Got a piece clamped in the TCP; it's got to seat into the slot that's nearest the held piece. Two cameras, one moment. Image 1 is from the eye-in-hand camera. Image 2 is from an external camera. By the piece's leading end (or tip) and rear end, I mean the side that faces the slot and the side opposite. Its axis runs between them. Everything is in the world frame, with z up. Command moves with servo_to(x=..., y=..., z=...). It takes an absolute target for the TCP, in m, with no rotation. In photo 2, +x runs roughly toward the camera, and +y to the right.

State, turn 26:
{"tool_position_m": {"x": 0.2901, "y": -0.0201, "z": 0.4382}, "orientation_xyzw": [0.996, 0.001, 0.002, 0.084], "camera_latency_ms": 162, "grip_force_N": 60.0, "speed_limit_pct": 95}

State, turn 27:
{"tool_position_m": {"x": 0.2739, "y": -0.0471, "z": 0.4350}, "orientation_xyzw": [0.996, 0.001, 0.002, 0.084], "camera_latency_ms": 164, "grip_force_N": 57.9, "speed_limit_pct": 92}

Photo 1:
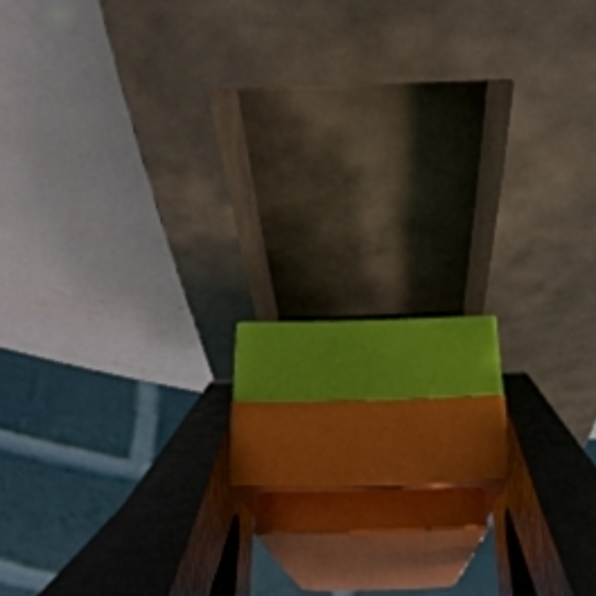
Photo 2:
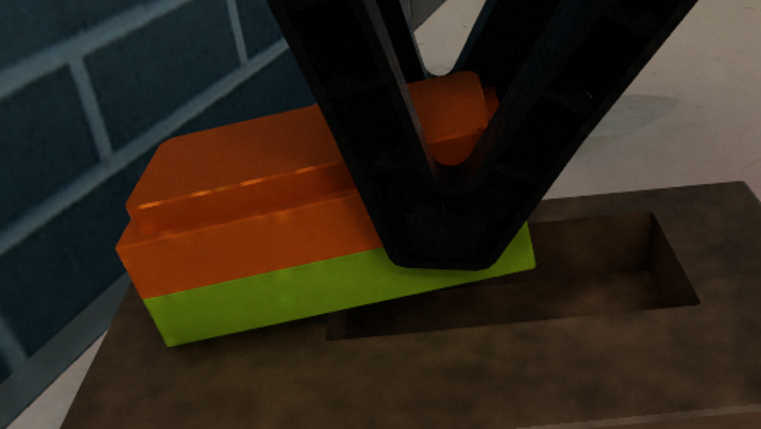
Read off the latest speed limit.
92%
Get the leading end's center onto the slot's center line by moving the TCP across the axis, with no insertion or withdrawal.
servo_to(x=0.2741, y=-0.0200, z=0.4350)
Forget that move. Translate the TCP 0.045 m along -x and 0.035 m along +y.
servo_to(x=0.2289, y=-0.0121, z=0.4350)
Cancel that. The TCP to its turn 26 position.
servo_to(x=0.2901, y=-0.0201, z=0.4382)
